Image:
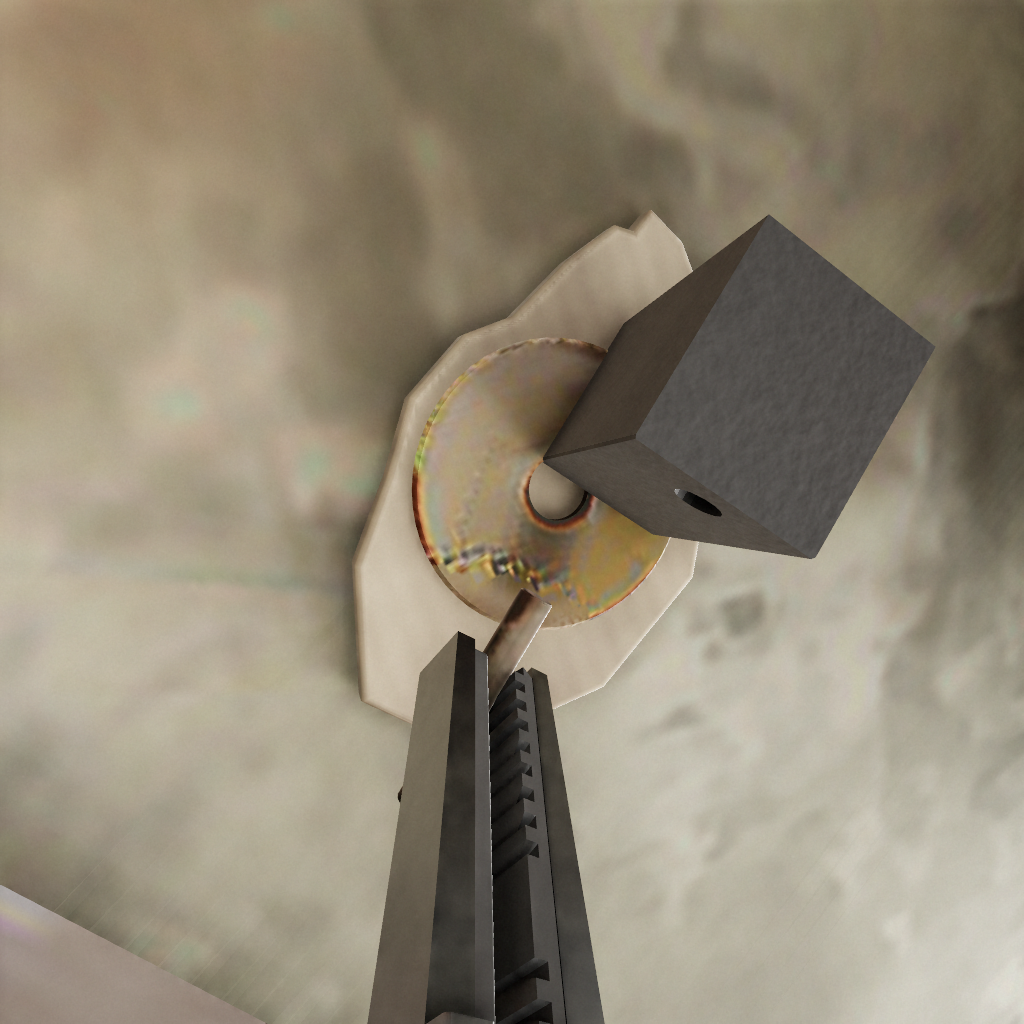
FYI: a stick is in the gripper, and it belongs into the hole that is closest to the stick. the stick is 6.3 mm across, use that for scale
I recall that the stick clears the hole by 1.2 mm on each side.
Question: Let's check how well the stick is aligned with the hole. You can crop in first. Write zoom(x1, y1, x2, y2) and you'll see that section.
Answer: zoom(390, 350, 750, 710)
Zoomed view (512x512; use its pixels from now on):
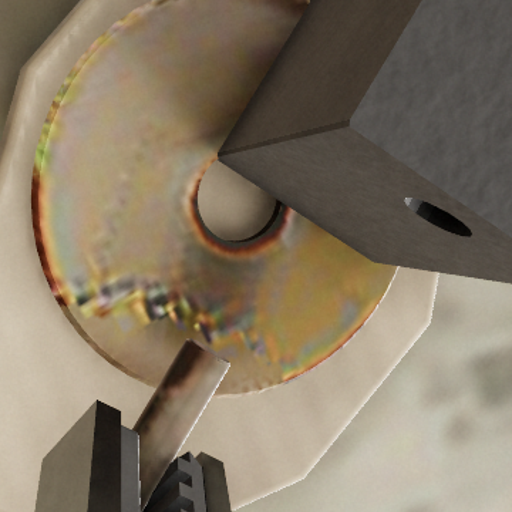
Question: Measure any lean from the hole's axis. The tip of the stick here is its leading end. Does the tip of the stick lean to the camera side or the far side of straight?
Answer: It leans to the camera side, by 4.7°.
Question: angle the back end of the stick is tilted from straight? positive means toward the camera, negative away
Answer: -4.7°
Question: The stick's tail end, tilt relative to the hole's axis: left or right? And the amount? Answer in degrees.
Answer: Left, 0.1 degrees
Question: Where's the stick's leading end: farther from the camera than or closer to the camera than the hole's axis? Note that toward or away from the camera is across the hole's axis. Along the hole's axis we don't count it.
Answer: Farther
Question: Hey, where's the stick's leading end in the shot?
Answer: x=209, y=350
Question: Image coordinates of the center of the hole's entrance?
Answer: x=437, y=217
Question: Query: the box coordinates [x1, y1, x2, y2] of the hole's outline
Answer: [404, 197, 471, 236]
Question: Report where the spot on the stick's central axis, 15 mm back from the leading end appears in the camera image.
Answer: x=147, y=453
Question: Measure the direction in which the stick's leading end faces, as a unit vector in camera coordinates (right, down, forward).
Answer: [0.51, -0.86, -0.01]
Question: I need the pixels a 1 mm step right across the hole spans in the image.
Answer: 8.8
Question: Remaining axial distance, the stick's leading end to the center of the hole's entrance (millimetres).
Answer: 27.3 mm
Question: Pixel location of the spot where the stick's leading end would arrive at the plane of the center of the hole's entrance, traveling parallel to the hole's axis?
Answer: x=320, y=165
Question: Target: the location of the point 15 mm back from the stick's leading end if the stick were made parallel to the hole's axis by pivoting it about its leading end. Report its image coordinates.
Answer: x=146, y=454
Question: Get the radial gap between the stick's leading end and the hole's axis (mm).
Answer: 16.6 mm
